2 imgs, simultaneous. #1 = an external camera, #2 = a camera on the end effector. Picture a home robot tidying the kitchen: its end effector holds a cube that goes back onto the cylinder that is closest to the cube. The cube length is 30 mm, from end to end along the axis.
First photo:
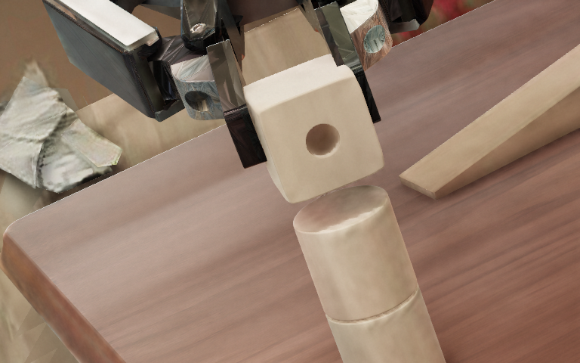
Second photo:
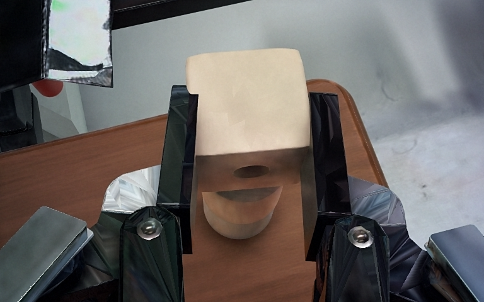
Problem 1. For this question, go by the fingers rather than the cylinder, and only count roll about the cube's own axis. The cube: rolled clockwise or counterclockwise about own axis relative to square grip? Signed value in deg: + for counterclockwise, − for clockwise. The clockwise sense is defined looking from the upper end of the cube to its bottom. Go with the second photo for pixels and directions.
+8
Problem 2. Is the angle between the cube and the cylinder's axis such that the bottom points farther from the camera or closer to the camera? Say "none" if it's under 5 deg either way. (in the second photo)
none
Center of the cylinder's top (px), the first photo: [339, 208]
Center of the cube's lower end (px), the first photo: [328, 174]
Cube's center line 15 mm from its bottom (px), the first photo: [312, 127]
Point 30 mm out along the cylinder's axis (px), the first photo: [307, 115]
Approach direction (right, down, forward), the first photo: [0.32, 0.88, 0.35]
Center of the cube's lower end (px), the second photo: [244, 144]
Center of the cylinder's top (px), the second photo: [243, 157]
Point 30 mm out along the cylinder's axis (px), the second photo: [247, 115]
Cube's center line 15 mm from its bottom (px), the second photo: [246, 123]
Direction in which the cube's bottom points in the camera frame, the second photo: [-0.03, 0.36, 0.93]
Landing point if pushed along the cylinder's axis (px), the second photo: [243, 157]
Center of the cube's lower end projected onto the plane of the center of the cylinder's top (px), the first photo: [340, 207]
